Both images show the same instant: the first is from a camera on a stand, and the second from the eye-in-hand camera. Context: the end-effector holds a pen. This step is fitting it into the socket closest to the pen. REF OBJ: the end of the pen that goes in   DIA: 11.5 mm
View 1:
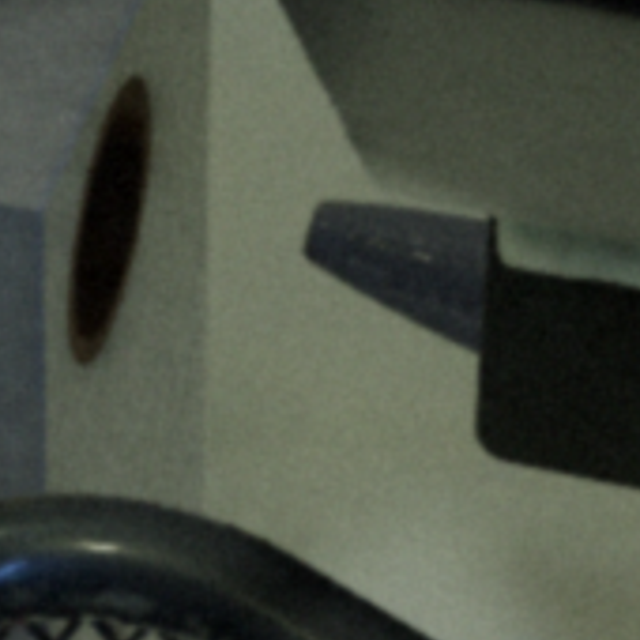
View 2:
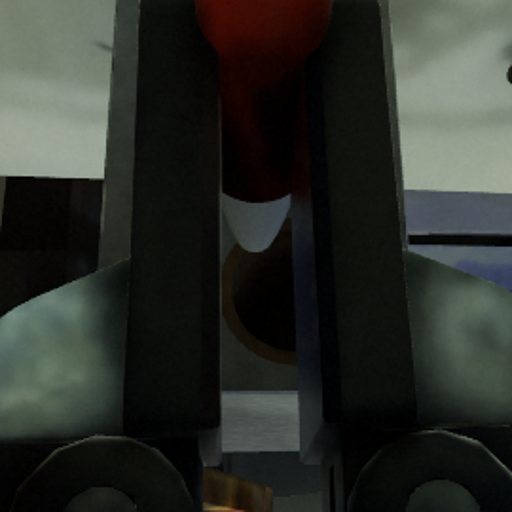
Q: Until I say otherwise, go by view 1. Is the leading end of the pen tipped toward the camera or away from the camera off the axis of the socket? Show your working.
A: If it were straight, the pen would be seen about 80° from end-on
It's seen about 85° from end-on
Its tail end leans 85 - 80 = 5° away from the camera, so its leading end points toward the camera
=> Toward
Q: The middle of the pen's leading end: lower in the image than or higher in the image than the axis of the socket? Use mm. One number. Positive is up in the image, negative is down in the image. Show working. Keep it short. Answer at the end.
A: Leading end at [310, 228], socket at [110, 221]
Gap along the axis ≈ 12.9 mm
Pushed straight in, it lands at [132, 194]
Its miss has a component of 30.9 px up in the image
Scale that way ≈ 14.33 px/mm
Offset = 30.9 / 14.33 = 2.2 mm
=> +2.2
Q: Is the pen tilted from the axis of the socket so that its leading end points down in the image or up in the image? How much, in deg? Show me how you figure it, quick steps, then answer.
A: Leading end at [310, 228]
10 mm back along its center line: [446, 271]
If it were straight, that would be at [449, 254]
The difference has a component of 16.9 px down in the image
At about 14.39 px/mm, that's 16.9 / 14.39 = 1.2 mm
Its tail end leans asin(1.2 / 10) = 7° that way, so its leading end points up in the image
=> Up, 7 degrees
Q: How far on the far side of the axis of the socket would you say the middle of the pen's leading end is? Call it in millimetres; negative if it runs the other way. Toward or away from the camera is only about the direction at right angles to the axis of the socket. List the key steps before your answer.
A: View 1: leading end at [310, 228], socket at [110, 221]
View 2: leading end at [254, 238], socket at [295, 289]
Let g be the gap along the axis, d the offset away from view 1's camera, and s the offset downward in view 1
s ≈ -2.2 mm
In view 1 it looks 13.8 mm out along the axis: 0.98 g + 0.21 d = 13.8
In view 2 it looks -5.9 mm across the axis (right is positive): -0.86 d + 0.52 s = -5.9
Solving: g = 12.9 mm, d = 5.5 mm
=> +5.5
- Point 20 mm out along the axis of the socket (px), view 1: [389, 275]
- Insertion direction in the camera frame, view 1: [-0.96, -0.19, 0.21]
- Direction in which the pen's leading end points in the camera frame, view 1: [-0.95, -0.31, 0.11]
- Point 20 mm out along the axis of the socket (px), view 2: [305, 232]
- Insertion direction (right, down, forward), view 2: [-0.06, 0.38, 0.92]
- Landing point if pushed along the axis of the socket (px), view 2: [253, 274]
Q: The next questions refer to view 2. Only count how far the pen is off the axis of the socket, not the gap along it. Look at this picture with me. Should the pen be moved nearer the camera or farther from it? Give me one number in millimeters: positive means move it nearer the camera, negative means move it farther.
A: +1.5 mm
